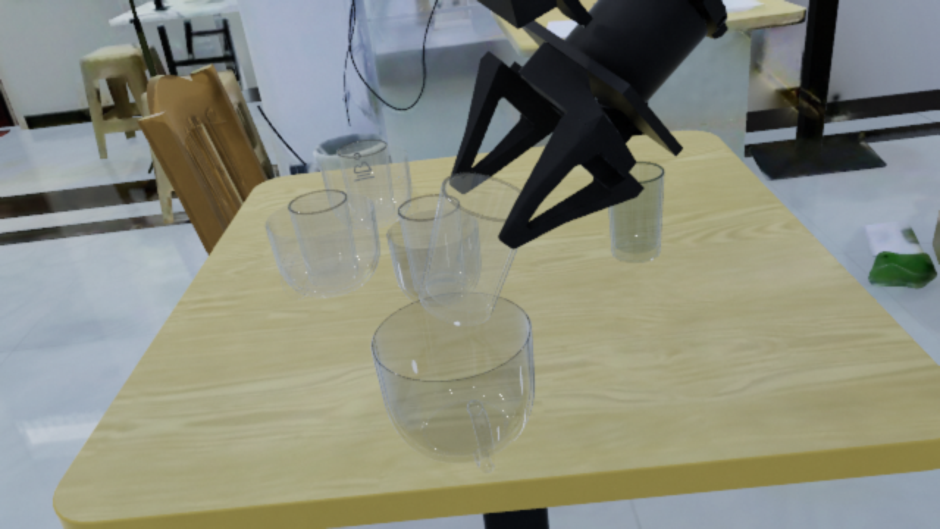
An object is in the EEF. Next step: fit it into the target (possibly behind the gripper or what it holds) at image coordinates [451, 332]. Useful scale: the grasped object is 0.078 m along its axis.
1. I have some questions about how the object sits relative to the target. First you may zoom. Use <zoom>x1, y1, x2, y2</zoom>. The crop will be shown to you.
<zoom>350, 150, 620, 420</zoom>
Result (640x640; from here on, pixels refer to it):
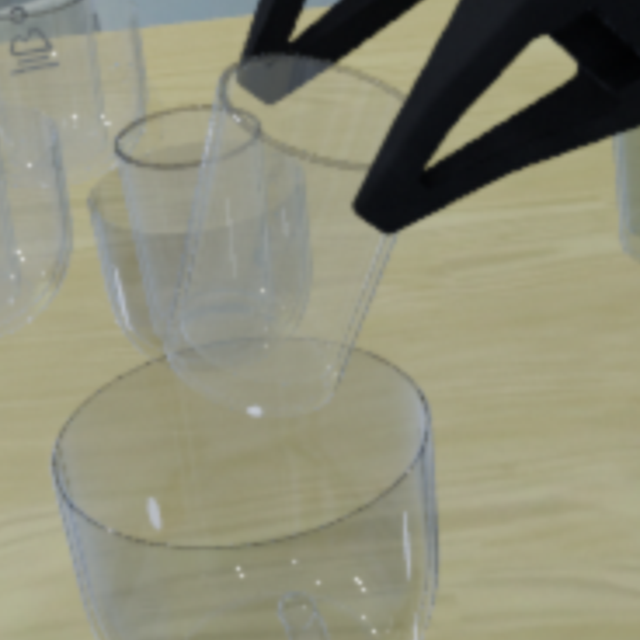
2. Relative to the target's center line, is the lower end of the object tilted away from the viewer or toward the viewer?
away
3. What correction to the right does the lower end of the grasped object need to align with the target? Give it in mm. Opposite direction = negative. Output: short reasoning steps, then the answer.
Lower end at [250, 364], target at [240, 433]
Gap along the axis ≈ 18.9 mm
Pushed straight in, it lands at [259, 424]
Its miss has a component of 19.9 px to the right
Scale that way ≈ 3.75 px/mm
Offset = 19.9 / 3.75 = 5.3 mm
Final answer: -5.3
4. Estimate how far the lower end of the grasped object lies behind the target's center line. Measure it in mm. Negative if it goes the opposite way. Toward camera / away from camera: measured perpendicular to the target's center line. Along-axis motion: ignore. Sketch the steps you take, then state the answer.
Lower end at [250, 364], target at [240, 433]
Gap along the axis ≈ 18.9 mm
Pushed straight in, it lands at [259, 424]
Its miss has a component of 5.7 px away from the viewer
Scale that way ≈ 2.03 px/mm
Offset = 5.7 / 2.03 = 2.8 mm
Final answer: 2.8
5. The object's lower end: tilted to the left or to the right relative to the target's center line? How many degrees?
20 degrees left
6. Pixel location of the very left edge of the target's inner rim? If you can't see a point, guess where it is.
[57, 460]
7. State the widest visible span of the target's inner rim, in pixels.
370
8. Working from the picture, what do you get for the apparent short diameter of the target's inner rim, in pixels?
200
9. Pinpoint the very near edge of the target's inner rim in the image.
[255, 542]
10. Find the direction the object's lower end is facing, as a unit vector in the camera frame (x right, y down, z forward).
[-0.25, 0.82, 0.52]
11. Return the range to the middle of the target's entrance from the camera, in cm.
47.4 cm
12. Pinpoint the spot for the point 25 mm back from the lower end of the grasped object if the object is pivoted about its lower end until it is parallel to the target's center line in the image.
[238, 280]
